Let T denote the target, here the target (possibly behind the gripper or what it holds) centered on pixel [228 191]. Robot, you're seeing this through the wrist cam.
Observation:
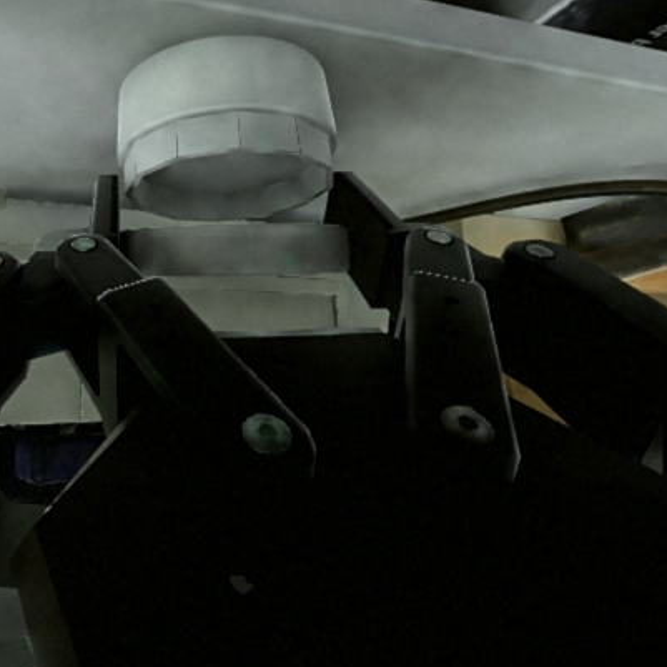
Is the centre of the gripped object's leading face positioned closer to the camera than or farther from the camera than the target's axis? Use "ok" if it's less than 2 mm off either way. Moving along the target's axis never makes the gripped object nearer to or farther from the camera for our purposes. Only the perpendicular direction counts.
Farther
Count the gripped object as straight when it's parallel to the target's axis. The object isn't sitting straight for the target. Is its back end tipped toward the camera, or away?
Away
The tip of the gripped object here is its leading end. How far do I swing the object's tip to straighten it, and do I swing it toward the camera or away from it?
14°, away from the camera
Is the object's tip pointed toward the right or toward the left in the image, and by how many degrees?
Toward the right, 3°
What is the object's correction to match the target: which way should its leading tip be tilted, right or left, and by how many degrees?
Left, 3 degrees
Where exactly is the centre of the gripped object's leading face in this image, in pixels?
(227, 229)
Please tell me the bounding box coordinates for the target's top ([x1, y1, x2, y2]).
[126, 148, 333, 222]
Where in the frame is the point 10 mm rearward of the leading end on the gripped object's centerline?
(228, 264)
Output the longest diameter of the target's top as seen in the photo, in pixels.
207 px
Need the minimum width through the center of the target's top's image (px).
72 px
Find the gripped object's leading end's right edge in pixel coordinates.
(344, 226)
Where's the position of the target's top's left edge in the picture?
(127, 199)
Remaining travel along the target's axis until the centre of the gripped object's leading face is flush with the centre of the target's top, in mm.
9 mm
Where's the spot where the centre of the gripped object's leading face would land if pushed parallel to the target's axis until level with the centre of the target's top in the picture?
(225, 199)
